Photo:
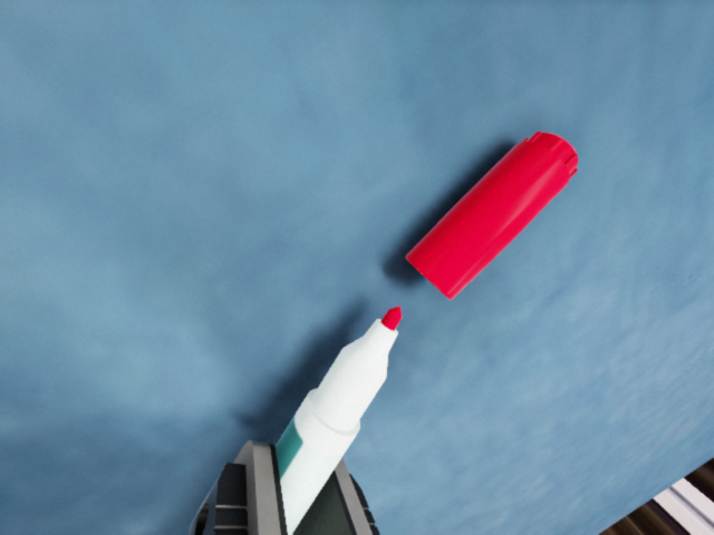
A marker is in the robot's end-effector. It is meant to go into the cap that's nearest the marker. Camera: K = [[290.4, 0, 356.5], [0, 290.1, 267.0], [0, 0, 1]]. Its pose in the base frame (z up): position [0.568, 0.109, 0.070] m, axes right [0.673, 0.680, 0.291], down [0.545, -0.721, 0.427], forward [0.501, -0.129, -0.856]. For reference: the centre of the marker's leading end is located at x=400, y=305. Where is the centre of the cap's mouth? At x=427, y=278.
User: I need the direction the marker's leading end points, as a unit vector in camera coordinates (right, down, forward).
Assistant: [0.52, -0.85, -0.09]
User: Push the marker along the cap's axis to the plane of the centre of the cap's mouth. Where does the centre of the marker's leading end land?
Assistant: x=427, y=278
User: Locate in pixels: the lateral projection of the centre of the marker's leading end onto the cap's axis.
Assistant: x=401, y=304
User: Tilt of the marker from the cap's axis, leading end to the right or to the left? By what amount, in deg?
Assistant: left, 12°
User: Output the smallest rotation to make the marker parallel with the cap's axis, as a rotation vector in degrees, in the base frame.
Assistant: [8, 0, -9]
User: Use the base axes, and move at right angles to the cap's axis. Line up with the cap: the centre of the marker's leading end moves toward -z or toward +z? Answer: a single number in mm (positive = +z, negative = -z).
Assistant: -2.9
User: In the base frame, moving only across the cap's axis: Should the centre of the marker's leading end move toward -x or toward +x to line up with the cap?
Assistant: +x
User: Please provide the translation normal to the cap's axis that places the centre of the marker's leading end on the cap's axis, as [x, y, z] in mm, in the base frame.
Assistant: [2.6, 0.0, -2.9]
